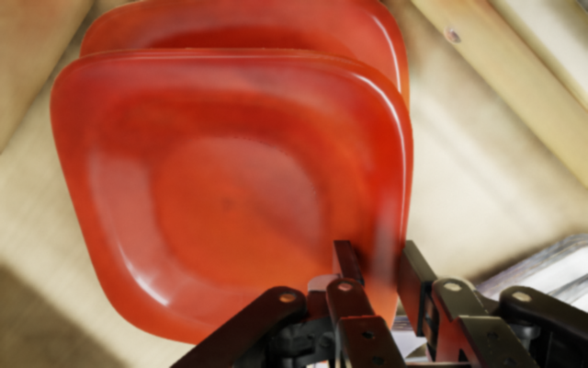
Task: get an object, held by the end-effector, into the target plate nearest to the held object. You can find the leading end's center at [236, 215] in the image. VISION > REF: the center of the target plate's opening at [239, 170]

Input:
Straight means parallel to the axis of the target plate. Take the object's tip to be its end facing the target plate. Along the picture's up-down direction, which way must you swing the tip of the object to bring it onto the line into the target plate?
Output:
Downward
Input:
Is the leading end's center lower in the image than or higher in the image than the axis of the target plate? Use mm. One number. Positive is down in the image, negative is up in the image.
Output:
18
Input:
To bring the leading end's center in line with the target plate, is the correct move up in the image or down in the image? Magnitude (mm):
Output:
up, 18 mm
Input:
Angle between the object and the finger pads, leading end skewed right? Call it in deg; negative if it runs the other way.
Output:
11
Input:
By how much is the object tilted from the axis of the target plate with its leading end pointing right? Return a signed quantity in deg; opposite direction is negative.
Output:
3
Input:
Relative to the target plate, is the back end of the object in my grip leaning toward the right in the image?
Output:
No
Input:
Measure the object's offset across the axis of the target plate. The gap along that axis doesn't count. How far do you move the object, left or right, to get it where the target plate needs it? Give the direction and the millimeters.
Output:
2 mm left
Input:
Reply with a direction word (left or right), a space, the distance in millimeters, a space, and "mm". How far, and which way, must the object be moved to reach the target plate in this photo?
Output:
left 2 mm
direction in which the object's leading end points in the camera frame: [0.20, -0.44, 0.87]
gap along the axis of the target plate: 14 mm
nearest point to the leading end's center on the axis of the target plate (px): [230, 179]
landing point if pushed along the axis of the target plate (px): [244, 204]
